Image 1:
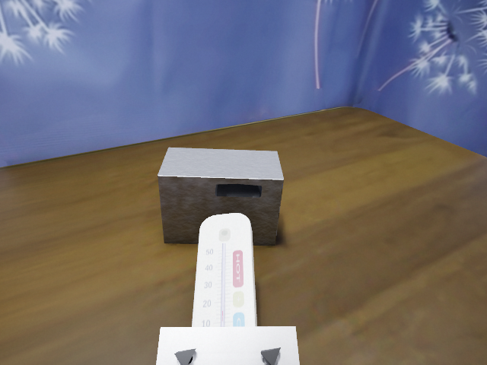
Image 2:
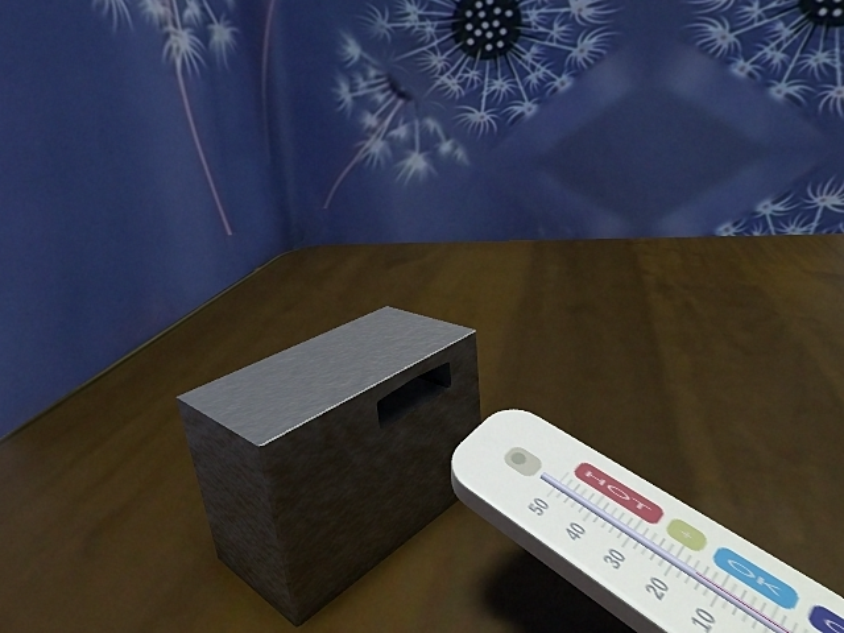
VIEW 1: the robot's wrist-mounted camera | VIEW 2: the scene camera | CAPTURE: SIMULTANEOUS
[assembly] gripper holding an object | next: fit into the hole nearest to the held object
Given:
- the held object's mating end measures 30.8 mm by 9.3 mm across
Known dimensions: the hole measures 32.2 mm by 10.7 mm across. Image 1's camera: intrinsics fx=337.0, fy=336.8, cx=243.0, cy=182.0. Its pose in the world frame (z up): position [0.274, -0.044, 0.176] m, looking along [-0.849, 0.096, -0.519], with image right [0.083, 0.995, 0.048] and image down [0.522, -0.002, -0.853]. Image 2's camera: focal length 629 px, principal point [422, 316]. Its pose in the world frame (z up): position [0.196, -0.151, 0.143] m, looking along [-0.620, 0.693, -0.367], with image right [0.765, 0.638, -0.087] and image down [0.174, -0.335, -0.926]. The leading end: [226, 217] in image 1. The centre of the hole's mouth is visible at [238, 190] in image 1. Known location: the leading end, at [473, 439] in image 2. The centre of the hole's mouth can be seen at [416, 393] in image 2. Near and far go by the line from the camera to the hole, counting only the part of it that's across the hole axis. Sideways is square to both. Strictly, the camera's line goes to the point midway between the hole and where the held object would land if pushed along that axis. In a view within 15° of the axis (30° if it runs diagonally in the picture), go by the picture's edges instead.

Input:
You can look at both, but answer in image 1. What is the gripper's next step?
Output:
Swing the object's tail end 14.2° to the near side, pivoting on its leading end. Twist it 11.3° clockwise, as seen from its tail end. Move the object 7.8 mm right and 1.6 mm to the near side. Then push it straight in.
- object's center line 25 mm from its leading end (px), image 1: [225, 252]
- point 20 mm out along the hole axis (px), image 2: [466, 412]
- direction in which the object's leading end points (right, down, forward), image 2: [-0.74, -0.41, 0.54]
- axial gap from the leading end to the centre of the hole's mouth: 28.8 mm
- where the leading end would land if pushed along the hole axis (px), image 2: [398, 408]
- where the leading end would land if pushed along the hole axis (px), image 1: [227, 192]
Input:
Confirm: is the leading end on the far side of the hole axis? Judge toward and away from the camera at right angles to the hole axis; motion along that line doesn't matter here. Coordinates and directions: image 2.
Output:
no
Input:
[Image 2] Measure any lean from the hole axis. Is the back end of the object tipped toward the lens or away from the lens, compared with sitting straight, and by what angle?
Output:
Away from the lens, 9.9°
